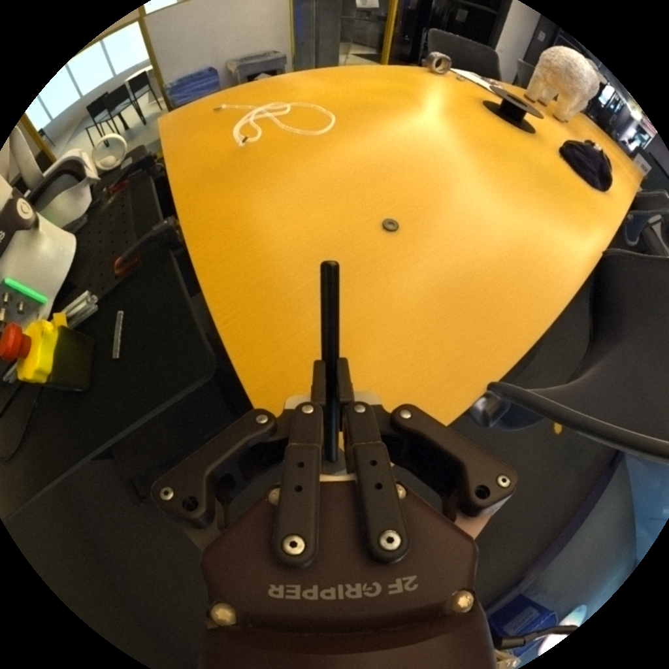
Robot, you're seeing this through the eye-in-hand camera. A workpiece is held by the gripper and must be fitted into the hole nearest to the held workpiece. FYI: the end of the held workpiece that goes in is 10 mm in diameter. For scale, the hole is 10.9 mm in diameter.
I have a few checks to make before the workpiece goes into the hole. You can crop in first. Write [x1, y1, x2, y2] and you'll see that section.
[270, 410, 370, 510]
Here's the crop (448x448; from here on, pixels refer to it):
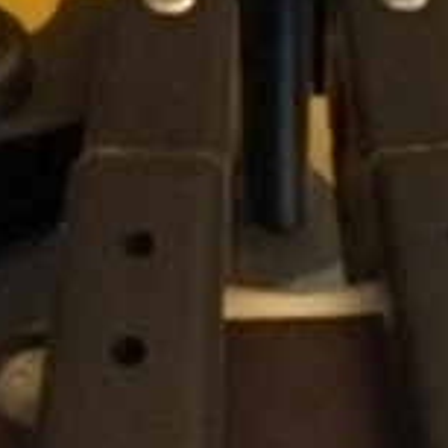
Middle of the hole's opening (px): (273, 211)
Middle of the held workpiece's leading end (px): (275, 217)
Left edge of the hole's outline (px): (236, 210)
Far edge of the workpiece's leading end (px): (275, 198)
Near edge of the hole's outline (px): (273, 234)
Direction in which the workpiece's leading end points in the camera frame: [0.00, 0.97, 0.23]
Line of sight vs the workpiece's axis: 50°
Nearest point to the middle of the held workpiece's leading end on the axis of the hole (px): (273, 204)
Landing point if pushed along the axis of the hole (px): (275, 224)
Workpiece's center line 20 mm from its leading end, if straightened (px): (275, 110)
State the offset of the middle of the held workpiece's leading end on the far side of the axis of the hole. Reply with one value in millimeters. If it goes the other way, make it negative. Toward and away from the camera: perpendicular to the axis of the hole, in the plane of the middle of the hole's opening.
-3.2
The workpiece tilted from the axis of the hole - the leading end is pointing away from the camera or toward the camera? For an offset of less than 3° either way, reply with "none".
none
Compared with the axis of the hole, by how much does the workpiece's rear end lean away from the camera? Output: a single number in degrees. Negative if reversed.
0
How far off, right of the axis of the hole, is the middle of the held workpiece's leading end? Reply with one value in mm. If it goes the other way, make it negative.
+0.4
